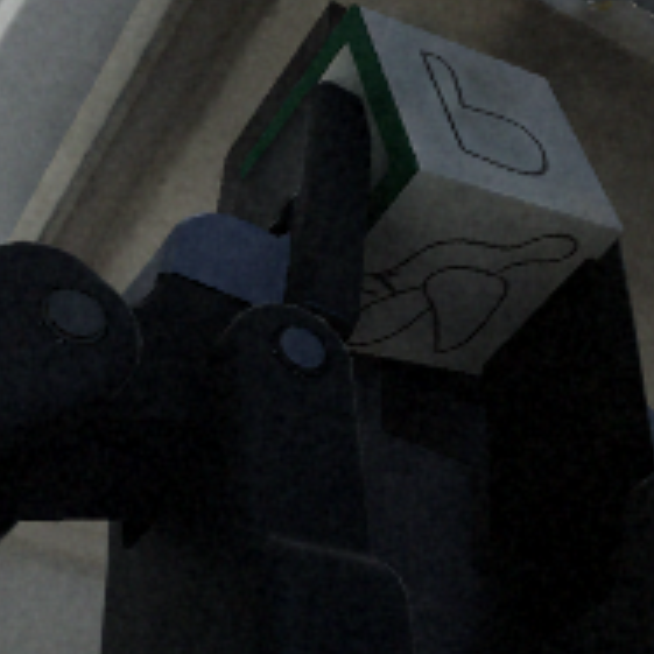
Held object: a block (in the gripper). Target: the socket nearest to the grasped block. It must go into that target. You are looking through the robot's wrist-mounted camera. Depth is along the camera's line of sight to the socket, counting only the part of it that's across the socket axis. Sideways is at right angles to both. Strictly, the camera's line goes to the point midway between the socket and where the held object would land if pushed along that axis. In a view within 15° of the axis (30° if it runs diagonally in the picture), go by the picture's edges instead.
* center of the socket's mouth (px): (481, 383)
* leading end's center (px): (360, 272)
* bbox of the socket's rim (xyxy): [379, 262, 590, 514]
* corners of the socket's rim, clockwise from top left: (379, 262), (562, 346), (590, 514), (379, 430)
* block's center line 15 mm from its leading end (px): (421, 196)
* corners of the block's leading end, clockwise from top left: (238, 168), (428, 221), (484, 378), (274, 338)
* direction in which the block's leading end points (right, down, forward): [-0.54, 0.67, 0.52]
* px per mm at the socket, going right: 7.4
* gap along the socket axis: 0.0035 m
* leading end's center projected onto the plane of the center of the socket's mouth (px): (347, 288)
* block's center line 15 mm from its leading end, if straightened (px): (422, 198)
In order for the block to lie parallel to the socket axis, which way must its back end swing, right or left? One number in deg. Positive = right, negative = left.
+1
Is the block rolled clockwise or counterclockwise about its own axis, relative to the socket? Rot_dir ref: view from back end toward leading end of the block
counterclockwise
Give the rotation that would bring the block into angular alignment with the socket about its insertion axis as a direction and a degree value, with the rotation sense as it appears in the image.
clockwise 15 deg
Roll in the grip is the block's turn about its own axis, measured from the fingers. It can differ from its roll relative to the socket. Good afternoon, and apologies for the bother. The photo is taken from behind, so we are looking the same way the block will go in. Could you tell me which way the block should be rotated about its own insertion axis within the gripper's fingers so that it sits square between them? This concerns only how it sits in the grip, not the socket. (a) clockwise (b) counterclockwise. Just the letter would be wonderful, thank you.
a
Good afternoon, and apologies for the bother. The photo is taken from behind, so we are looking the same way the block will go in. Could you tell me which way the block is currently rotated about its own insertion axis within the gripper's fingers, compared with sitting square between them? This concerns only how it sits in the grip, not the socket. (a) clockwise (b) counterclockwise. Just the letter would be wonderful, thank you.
b
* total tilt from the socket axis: 1°
